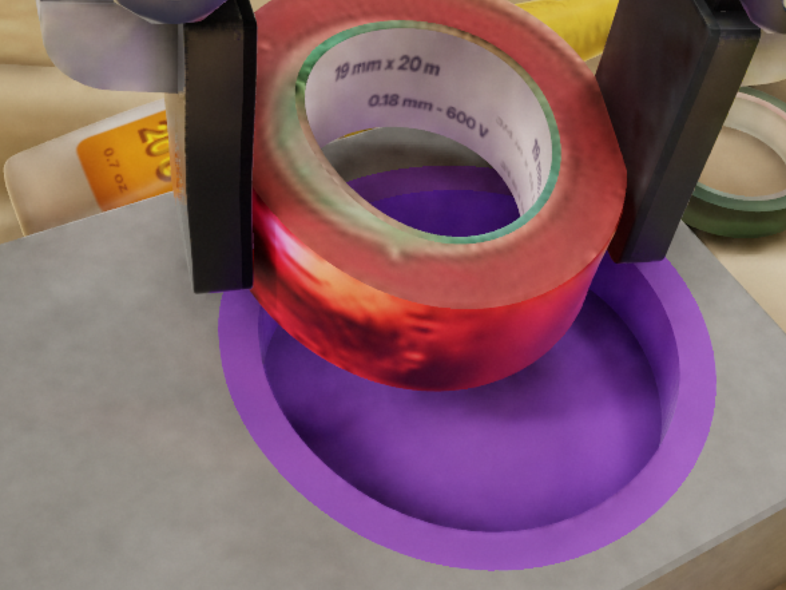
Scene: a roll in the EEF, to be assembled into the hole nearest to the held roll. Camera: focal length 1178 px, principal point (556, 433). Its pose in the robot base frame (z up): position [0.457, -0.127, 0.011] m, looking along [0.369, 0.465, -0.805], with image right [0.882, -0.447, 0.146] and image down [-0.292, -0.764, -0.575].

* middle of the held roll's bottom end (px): (411, 221)
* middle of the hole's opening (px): (473, 343)
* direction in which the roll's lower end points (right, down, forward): [-0.26, 0.46, 0.85]
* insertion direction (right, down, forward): [-0.15, 0.58, 0.80]
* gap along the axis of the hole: 5 mm
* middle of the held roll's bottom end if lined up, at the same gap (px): (477, 316)
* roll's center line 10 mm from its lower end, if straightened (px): (415, 164)
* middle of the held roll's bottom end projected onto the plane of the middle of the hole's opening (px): (409, 249)
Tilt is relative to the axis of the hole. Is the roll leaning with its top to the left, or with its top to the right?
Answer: Top to the right
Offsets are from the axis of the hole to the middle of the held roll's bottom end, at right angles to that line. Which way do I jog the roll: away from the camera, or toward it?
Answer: toward
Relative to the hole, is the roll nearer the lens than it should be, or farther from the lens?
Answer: Farther
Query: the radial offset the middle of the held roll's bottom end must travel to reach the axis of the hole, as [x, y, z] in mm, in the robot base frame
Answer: [1.4, -17.9, 0.0]
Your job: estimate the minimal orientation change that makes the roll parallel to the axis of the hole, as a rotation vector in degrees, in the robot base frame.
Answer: [-9, -3, 0]
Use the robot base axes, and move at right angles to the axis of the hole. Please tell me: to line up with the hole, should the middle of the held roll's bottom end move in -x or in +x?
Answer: +x
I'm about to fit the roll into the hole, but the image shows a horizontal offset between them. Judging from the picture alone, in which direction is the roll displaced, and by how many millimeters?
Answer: Left, 10 mm.
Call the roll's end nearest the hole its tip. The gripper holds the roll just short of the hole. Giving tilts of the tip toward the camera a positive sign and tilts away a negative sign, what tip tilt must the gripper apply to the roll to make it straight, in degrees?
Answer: +6.8°
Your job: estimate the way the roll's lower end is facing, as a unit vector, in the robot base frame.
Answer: [-0.05, 0.16, -0.99]
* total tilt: 9.7 degrees
